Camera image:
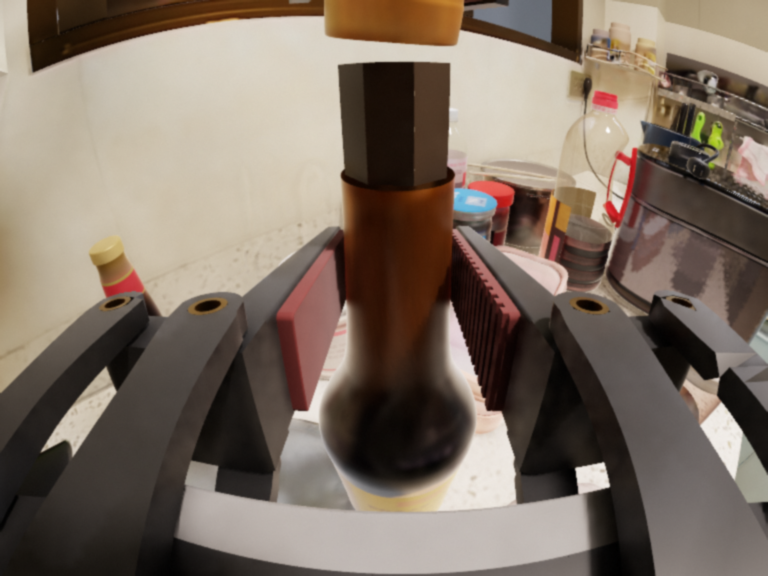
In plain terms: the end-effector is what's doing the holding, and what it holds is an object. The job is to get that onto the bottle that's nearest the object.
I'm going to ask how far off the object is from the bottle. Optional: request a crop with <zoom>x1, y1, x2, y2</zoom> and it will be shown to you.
<zoom>270, 0, 480, 210</zoom>
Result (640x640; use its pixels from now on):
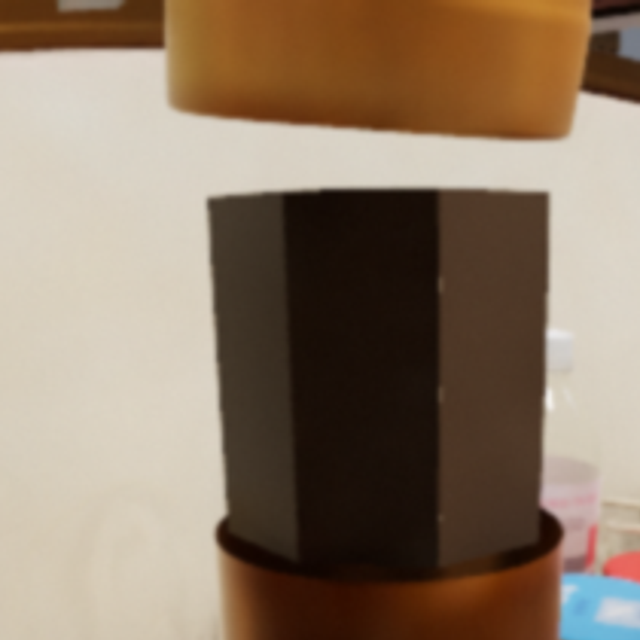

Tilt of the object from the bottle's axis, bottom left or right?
left

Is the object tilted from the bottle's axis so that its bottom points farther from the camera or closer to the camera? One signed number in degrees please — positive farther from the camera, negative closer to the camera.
+10

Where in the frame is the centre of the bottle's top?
(383, 188)

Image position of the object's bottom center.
(369, 112)

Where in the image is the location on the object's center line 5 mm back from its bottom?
(373, 56)

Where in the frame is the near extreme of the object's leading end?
(363, 130)

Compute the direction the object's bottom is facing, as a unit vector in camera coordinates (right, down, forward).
[-0.07, 0.69, 0.72]

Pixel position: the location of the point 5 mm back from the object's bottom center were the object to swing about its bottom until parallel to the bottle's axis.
(367, 56)

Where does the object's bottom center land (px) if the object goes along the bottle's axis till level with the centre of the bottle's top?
(370, 189)

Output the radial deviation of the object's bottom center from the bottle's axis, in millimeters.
2.5 mm

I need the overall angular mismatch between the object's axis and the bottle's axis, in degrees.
12 degrees
